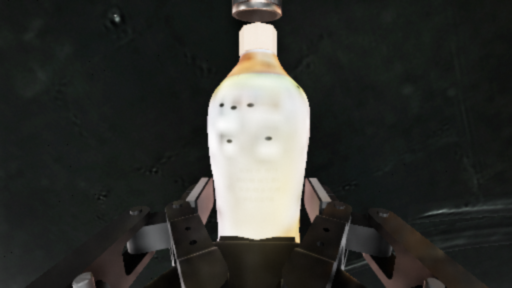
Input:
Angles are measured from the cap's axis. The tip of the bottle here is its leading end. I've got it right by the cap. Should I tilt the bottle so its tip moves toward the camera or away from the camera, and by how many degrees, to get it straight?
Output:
Tip toward the camera, 14°

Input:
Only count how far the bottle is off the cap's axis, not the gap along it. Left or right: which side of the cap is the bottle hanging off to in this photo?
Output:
right
